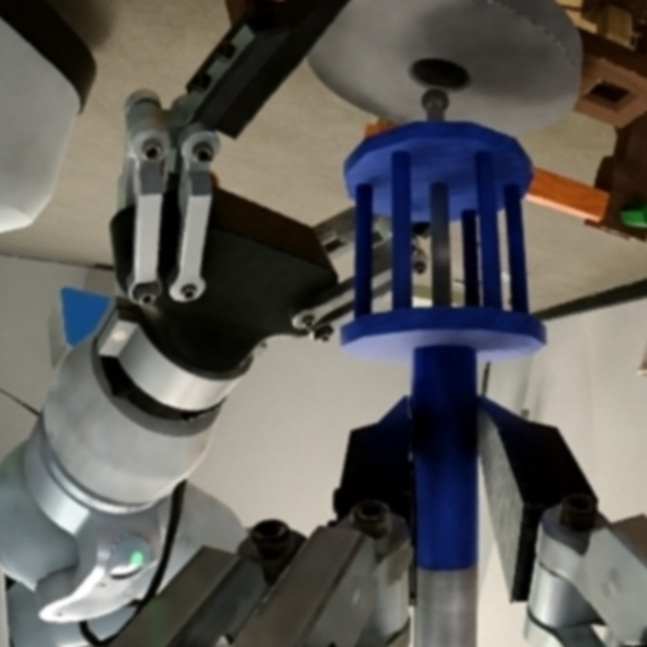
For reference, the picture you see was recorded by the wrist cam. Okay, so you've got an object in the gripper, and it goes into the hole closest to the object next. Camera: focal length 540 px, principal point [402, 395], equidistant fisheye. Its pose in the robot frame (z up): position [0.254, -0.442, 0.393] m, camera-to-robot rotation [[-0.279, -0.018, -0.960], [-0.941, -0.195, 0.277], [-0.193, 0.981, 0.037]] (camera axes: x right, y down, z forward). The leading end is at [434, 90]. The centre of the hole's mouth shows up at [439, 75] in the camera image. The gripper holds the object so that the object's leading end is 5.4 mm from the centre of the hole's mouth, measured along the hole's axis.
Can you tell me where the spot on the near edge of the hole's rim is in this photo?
[443, 60]
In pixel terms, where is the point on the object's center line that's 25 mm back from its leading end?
[437, 163]
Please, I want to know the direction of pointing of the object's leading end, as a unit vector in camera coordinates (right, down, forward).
[-0.01, -1.00, 0.08]
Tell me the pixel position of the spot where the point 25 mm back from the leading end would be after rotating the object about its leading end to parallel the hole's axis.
[418, 166]
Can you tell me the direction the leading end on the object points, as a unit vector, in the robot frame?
[-0.06, 0.23, -0.97]
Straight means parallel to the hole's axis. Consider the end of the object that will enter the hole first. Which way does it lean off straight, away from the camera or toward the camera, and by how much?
Away from the camera, 8°
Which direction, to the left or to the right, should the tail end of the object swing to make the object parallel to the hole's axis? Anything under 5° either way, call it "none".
left
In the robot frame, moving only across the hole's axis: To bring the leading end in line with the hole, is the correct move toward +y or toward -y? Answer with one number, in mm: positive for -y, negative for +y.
0.6
